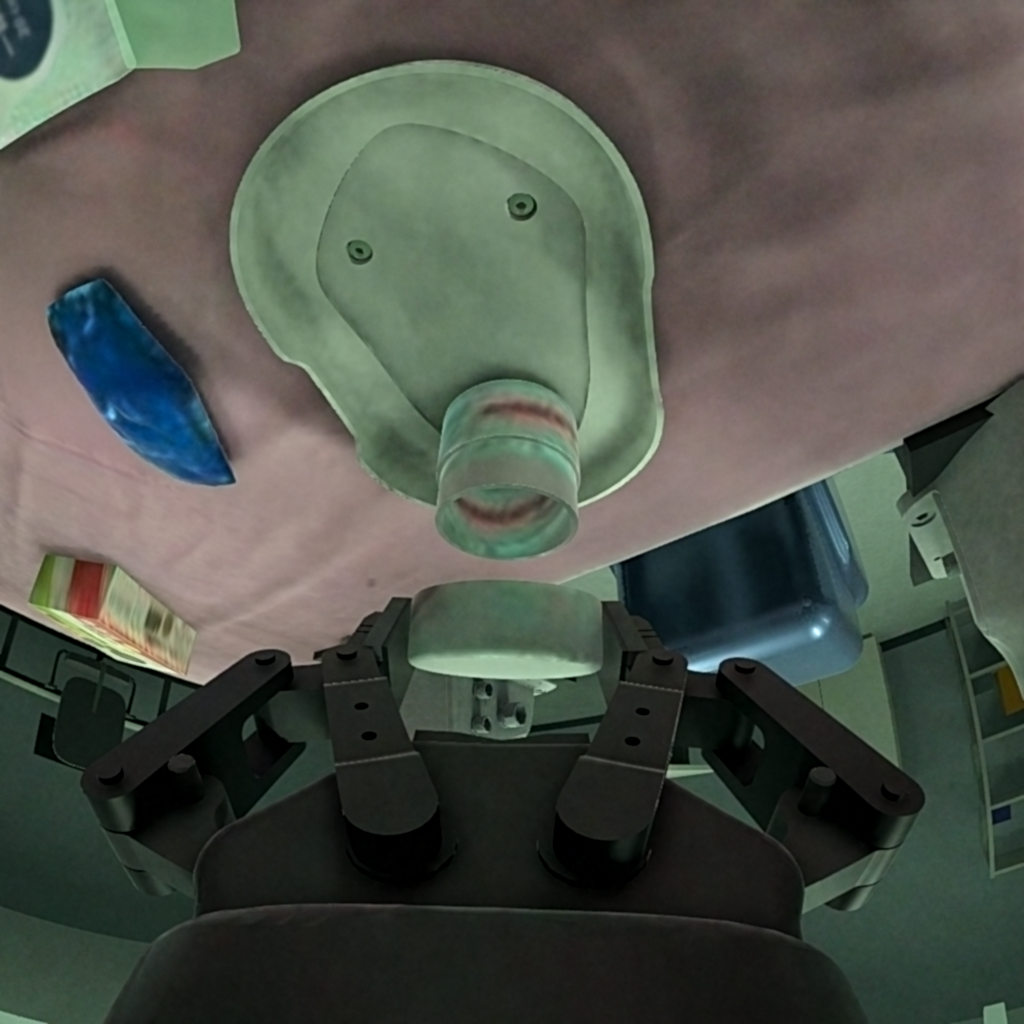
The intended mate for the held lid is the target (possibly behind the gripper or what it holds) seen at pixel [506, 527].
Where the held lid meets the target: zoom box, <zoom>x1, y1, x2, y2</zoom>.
<zoom>350, 410, 630, 690</zoom>
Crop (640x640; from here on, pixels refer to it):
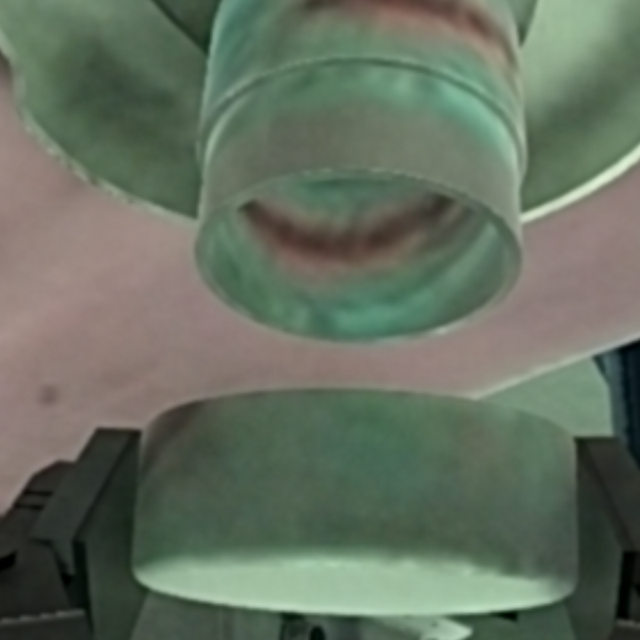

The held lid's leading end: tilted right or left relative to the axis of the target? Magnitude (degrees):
0 degrees

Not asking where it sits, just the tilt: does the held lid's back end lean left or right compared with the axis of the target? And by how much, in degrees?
0 degrees

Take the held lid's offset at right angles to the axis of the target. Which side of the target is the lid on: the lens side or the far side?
the far side

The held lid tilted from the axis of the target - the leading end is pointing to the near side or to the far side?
Near side

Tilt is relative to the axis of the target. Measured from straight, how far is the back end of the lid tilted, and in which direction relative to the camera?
9°, away from the camera

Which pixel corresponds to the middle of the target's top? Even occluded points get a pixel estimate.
[358, 268]

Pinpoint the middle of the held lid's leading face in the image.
[358, 447]

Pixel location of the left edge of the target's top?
[193, 263]

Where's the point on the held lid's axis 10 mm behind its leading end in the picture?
[356, 524]

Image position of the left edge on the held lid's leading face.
[145, 438]

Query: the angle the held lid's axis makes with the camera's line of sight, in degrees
76

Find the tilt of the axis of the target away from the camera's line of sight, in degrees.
59

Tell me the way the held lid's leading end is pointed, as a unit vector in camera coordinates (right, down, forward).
[0.03, -0.91, 0.41]

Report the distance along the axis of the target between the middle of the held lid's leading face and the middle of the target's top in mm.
25.9 mm

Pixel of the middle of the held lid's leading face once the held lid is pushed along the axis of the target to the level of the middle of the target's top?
[363, 275]

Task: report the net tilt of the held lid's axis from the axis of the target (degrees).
9
